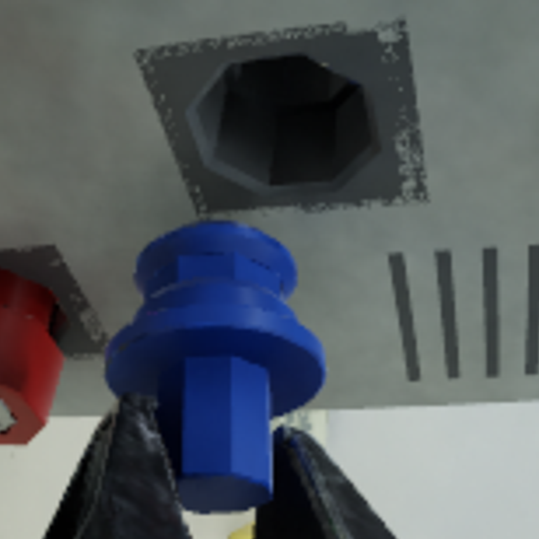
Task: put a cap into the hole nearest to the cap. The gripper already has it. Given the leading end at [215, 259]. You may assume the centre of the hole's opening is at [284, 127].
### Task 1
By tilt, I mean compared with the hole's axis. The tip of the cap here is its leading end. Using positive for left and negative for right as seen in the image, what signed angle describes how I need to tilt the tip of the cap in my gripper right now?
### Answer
-7°
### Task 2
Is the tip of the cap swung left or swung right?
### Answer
It's swung left.
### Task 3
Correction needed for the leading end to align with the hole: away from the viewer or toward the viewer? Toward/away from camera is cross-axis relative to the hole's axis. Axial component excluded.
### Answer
toward
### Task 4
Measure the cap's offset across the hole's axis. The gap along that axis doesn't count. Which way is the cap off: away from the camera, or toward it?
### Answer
away
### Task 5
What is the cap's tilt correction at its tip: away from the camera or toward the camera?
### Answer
The tip needs 4° away from the camera.
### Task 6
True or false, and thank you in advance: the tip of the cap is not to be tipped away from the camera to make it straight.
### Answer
False
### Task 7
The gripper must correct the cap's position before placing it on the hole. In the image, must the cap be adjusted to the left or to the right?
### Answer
To the right
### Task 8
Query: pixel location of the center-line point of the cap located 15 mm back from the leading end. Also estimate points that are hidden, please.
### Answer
[214, 377]
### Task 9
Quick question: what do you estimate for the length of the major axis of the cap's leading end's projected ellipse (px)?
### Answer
152 px
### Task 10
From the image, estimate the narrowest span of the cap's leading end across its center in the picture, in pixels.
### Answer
88 px
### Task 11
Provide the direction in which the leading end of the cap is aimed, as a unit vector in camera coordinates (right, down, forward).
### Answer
[-0.02, -0.85, 0.52]
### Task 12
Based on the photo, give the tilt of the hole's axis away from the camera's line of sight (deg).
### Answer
41°
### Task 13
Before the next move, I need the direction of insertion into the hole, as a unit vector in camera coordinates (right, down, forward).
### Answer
[0.10, -0.80, 0.59]
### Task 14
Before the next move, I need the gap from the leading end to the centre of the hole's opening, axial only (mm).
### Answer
11.0 mm
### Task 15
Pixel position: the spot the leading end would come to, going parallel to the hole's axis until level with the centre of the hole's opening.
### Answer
[227, 189]
